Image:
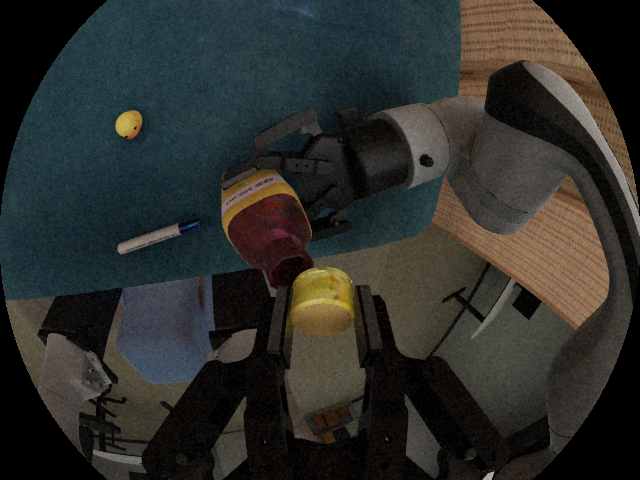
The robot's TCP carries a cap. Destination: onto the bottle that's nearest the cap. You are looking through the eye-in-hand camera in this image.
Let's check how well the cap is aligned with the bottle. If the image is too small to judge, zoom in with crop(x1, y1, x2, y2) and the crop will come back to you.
crop(220, 190, 370, 340)
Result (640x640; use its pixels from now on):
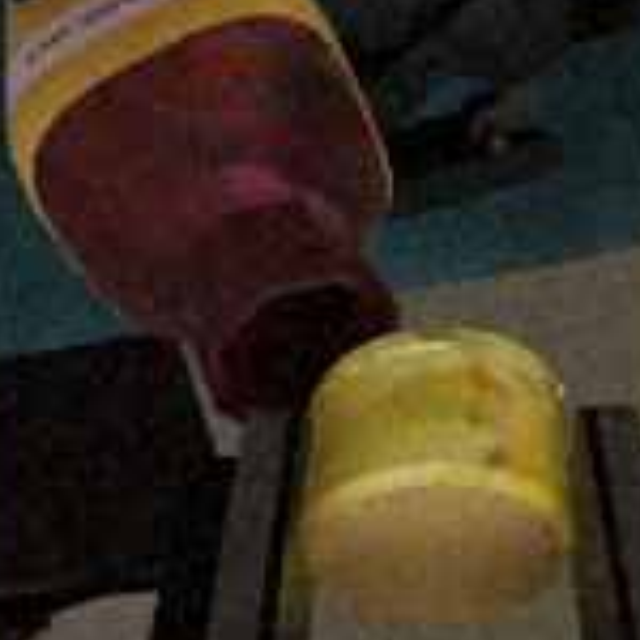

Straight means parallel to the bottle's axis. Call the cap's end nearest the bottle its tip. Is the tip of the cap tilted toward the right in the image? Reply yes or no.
yes

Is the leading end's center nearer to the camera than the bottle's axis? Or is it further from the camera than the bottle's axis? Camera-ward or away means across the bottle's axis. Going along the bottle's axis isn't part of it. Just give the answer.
Further

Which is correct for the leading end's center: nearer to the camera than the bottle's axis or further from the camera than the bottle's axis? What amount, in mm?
Further, 9.0 mm

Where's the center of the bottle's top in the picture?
(308, 360)

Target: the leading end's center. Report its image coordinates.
(438, 421)

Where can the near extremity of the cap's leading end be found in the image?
(396, 327)

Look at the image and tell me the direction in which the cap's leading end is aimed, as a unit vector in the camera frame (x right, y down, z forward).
[0.00, -0.54, 0.84]

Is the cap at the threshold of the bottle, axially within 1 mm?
No

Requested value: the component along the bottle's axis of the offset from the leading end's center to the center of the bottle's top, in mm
12.5 mm

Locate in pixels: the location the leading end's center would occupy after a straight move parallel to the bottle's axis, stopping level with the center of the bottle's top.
(401, 363)

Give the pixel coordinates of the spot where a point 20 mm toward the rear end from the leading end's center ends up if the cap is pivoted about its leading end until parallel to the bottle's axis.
(509, 531)
